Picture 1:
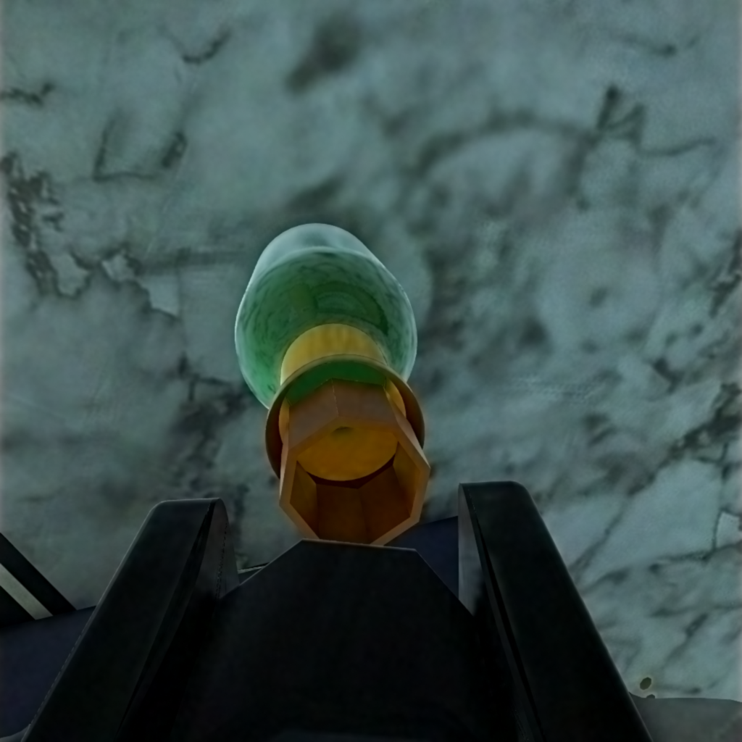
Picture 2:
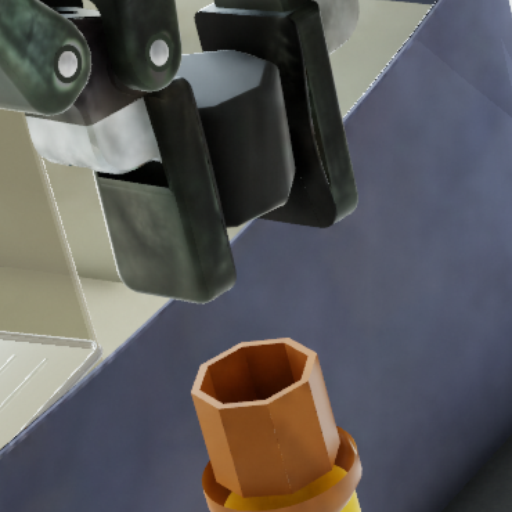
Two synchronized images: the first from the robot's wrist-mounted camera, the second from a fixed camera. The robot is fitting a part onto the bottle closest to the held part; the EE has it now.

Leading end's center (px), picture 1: [344, 650]
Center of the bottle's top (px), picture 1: [355, 487]
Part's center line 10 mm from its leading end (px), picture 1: [342, 731]
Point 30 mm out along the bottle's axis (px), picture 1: [382, 622]
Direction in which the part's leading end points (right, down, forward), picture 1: [-0.02, -0.27, 0.96]
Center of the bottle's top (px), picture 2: [253, 373]
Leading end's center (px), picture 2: [218, 199]
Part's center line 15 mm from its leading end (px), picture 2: [203, 116]
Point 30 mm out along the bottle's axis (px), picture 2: [211, 220]
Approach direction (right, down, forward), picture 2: [0.25, 0.84, 0.49]
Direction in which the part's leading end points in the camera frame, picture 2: [0.18, 0.88, 0.45]
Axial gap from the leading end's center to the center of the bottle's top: 31.4 mm
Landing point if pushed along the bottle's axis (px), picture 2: [261, 359]
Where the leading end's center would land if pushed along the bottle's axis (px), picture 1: [328, 500]
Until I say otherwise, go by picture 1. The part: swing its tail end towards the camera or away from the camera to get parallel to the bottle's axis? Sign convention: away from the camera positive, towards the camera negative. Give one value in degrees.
1
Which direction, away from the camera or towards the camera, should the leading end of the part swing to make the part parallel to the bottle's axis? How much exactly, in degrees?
1 deg towards
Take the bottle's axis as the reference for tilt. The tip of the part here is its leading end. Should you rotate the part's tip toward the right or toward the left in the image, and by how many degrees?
Toward the left, 5°
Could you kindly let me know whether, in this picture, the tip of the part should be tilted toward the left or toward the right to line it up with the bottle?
The tip should be tilted toward the left.
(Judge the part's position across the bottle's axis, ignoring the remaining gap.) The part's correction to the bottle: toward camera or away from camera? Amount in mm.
Toward camera, 1.3 mm.
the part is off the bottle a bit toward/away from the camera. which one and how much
away, 1.3 mm
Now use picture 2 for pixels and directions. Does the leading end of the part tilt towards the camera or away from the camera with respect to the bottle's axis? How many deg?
3 deg towards
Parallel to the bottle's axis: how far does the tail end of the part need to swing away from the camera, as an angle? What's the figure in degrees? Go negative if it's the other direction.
-3
